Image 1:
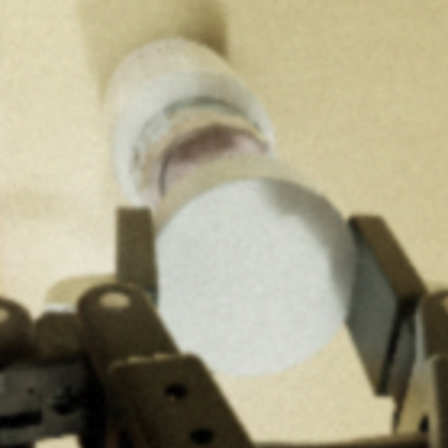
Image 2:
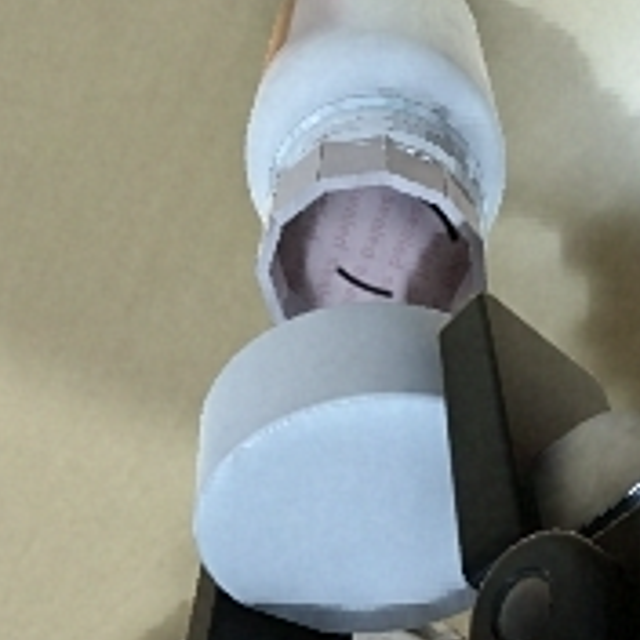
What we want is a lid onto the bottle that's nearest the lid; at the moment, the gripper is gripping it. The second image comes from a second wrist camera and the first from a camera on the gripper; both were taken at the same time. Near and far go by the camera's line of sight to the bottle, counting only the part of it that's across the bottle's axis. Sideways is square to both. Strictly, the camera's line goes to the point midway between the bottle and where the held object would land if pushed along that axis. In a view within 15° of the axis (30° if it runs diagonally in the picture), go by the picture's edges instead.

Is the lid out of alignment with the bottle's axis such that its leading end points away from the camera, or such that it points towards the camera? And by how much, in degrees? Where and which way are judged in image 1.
away, 5 degrees

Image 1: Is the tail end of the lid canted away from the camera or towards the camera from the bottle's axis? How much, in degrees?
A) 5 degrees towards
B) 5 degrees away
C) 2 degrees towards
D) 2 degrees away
A

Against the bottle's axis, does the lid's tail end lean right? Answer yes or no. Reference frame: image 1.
no

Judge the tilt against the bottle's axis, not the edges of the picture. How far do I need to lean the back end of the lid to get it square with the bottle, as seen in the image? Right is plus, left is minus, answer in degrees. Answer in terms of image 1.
2°

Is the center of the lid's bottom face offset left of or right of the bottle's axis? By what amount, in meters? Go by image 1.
0.0000 m
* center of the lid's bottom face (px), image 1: (244, 252)
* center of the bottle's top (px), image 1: (216, 193)
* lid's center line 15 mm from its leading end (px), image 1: (253, 279)
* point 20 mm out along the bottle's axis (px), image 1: (230, 222)
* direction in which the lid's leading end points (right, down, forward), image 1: [0.06, -0.22, 0.97]
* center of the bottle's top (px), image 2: (374, 283)
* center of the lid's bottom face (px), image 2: (372, 440)
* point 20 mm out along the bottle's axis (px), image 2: (374, 360)
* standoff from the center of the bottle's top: 0.0371 m
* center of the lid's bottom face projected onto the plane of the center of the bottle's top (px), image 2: (373, 283)
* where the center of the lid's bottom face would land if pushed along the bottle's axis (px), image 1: (216, 194)
